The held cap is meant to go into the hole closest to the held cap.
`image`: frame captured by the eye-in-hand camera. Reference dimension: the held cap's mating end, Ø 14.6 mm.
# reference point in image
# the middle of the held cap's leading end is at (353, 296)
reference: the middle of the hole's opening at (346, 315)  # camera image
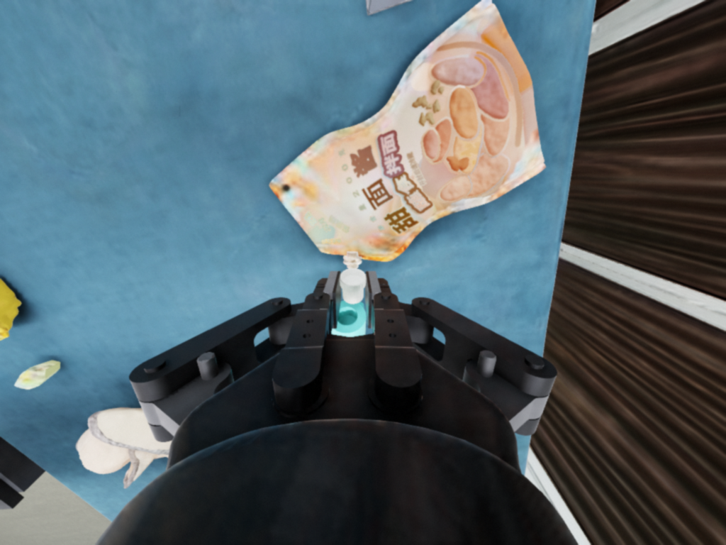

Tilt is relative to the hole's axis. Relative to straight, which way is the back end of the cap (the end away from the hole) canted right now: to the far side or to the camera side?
Far side

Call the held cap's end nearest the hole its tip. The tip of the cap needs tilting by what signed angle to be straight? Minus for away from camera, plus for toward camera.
-5°

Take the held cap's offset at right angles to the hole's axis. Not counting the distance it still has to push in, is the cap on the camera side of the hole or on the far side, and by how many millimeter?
On the far side, 8 mm.

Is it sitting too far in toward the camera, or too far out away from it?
Too far out away from it

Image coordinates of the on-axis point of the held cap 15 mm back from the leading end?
(352, 281)

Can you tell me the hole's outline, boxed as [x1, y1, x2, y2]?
[336, 306, 357, 325]

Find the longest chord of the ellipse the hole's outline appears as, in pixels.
22 px

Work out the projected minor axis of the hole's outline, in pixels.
18 px

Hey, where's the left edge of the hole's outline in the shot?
(336, 316)

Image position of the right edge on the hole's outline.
(357, 315)

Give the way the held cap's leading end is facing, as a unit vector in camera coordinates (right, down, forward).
[-0.02, 0.74, 0.67]

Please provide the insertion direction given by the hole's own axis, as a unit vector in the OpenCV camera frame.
[-0.02, 0.67, 0.74]

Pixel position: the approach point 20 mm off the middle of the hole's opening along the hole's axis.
(345, 299)

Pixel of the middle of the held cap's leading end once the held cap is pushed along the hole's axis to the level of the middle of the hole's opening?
(353, 305)
